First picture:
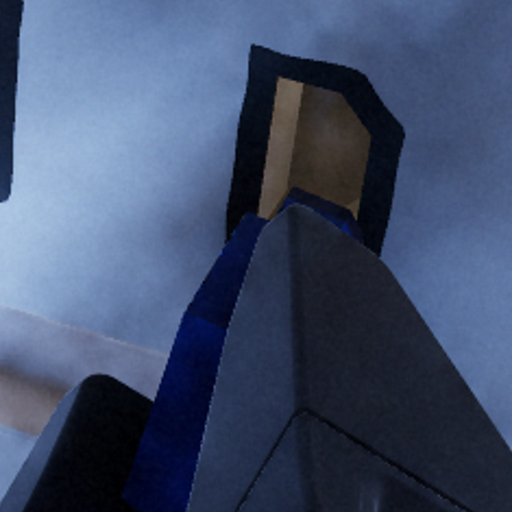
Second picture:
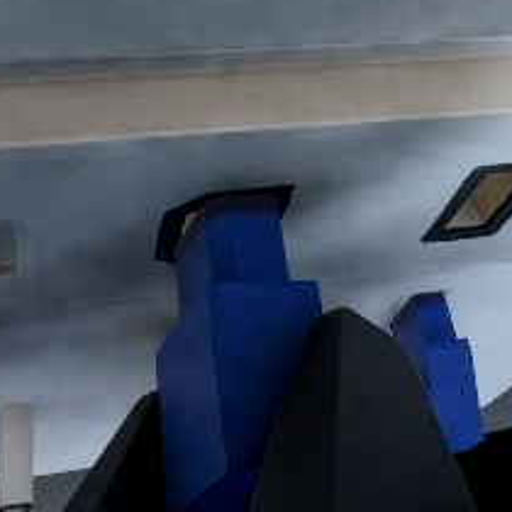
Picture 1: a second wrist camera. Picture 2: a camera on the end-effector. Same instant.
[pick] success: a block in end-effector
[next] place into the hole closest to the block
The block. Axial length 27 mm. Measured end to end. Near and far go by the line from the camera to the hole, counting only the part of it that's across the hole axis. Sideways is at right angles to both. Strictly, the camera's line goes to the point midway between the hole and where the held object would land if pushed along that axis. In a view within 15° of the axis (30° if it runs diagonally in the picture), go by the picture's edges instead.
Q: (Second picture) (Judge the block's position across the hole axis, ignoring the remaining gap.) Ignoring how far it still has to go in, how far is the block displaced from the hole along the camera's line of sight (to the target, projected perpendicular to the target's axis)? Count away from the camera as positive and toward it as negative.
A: -8.8 mm
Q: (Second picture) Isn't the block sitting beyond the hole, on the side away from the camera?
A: No
